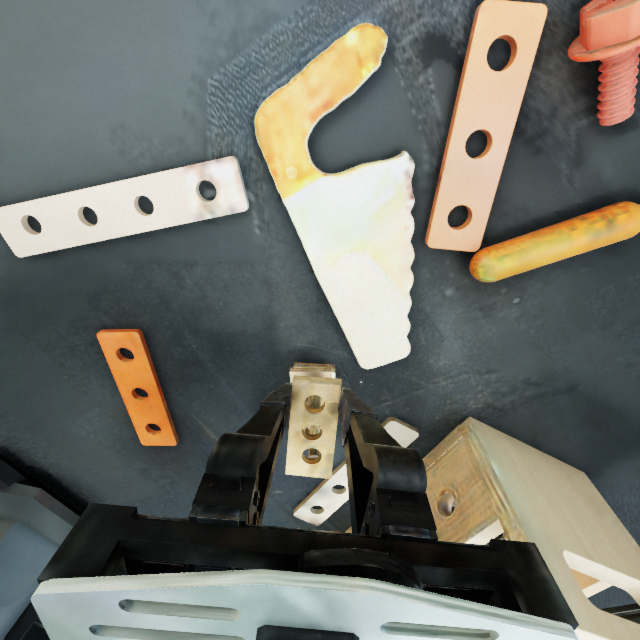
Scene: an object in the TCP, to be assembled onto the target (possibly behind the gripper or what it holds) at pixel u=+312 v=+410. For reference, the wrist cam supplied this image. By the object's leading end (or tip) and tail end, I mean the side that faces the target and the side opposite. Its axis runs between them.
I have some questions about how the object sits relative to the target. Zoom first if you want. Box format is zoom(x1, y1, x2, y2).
zoom(210, 280, 410, 480)
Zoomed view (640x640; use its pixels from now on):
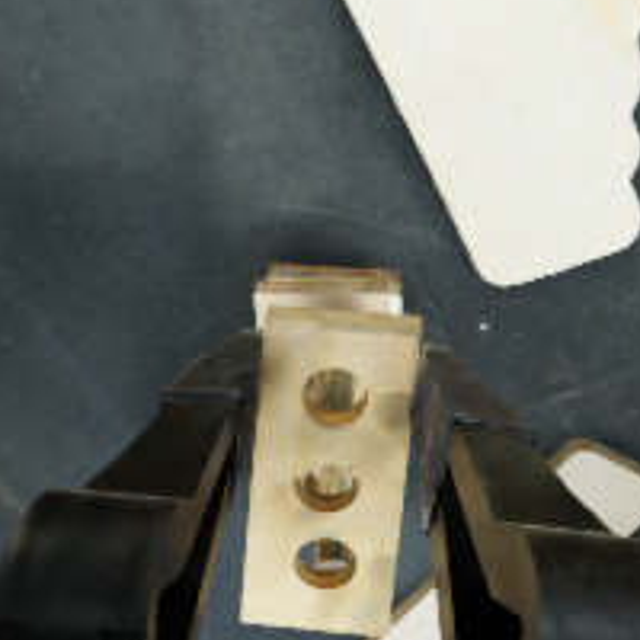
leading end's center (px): (326, 469)
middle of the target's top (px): (329, 418)
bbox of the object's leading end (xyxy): [243, 303, 420, 617]
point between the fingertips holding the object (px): (339, 369)
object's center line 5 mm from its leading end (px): (325, 486)
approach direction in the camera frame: [0.03, -0.47, 0.88]
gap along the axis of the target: 29 mm
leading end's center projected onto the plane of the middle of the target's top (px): (333, 370)
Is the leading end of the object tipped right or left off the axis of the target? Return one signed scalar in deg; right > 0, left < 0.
0
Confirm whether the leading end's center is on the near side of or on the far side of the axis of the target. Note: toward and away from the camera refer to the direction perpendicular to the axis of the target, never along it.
near side
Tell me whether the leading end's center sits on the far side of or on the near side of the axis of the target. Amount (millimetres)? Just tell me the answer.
near side, 14 mm
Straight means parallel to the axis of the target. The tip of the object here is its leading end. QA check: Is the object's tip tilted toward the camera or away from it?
The tip is tilted 8° away from the camera.
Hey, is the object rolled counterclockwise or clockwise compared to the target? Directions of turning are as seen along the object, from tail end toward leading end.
clockwise
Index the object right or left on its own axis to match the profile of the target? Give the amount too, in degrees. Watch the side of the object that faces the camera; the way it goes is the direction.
left, 6 deg
